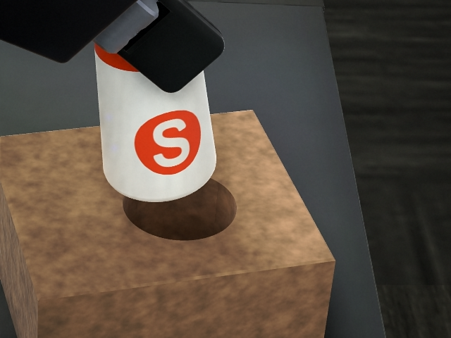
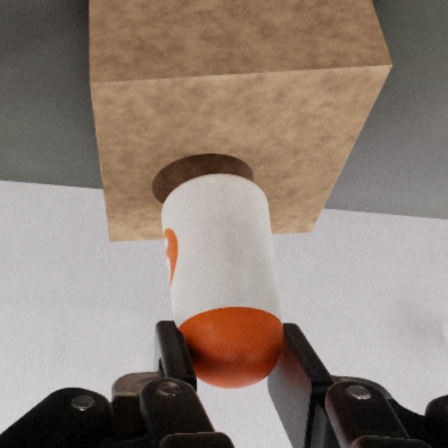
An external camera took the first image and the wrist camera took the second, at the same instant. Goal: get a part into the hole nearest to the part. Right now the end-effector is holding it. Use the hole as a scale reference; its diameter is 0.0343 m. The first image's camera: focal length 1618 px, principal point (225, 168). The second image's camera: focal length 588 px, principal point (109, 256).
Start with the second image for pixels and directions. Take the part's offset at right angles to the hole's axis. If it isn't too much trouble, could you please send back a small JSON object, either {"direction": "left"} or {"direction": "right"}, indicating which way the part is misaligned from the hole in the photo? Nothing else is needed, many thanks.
{"direction": "right"}
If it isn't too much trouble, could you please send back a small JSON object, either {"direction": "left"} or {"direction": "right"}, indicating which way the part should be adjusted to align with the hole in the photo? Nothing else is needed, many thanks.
{"direction": "left"}
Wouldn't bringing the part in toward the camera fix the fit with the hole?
No
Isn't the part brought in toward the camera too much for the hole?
Yes
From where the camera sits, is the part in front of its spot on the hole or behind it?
in front
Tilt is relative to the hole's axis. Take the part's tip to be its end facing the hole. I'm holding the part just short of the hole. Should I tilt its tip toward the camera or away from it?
Toward the camera.
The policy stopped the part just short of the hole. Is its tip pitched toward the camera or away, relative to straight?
Its tip is pitched away from the camera.
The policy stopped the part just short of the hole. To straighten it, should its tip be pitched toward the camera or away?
Its tip should be pitched toward the camera.
